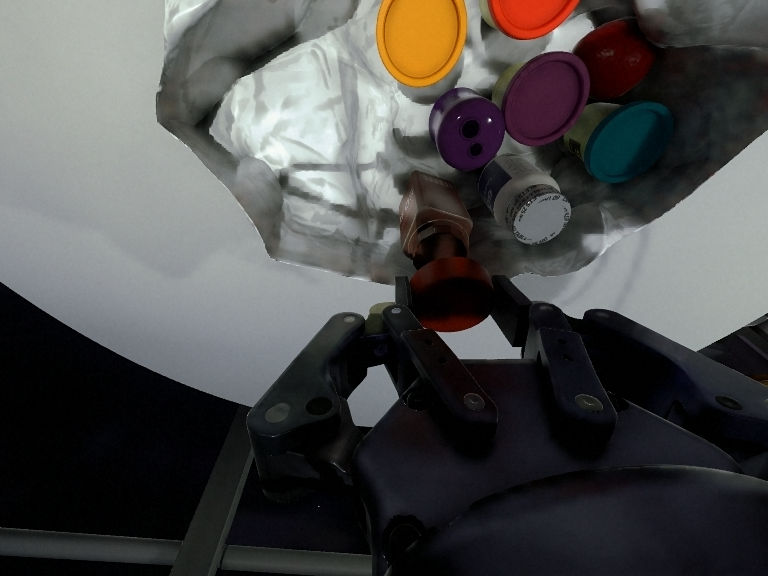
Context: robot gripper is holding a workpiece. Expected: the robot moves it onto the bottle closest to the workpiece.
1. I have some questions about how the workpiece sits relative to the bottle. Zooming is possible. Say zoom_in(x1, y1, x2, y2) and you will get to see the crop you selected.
zoom_in(320, 200, 510, 390)
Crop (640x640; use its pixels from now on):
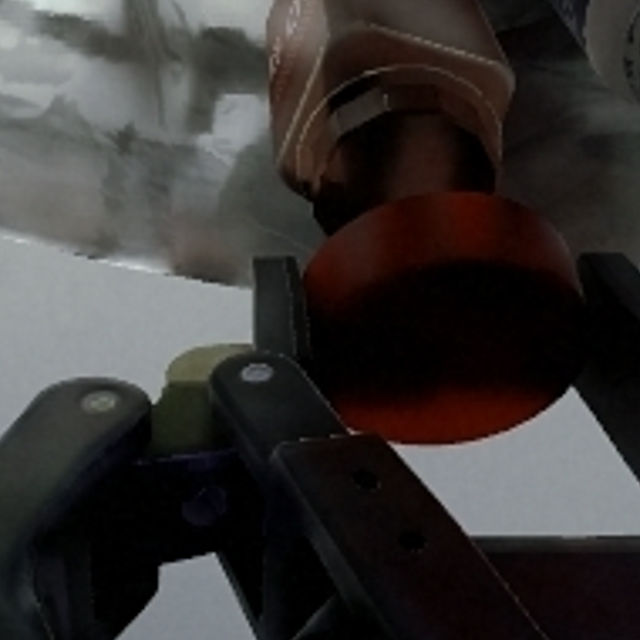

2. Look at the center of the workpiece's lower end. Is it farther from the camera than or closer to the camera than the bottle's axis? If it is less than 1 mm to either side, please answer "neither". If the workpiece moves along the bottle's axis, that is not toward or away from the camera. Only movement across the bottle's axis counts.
Closer

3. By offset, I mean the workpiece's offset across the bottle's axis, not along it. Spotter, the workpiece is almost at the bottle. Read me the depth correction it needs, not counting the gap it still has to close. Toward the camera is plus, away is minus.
-7.5 mm

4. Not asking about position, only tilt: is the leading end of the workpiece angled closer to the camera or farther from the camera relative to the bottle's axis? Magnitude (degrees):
5° closer
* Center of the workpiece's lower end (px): [433, 296]
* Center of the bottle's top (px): [407, 193]
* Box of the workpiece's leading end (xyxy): [297, 189, 572, 385]
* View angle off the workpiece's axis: 45°
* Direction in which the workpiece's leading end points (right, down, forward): [0.01, -0.69, 0.72]
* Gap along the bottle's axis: 41.7 mm
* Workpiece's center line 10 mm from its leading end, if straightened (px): [443, 337]
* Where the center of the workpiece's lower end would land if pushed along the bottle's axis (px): [398, 162]
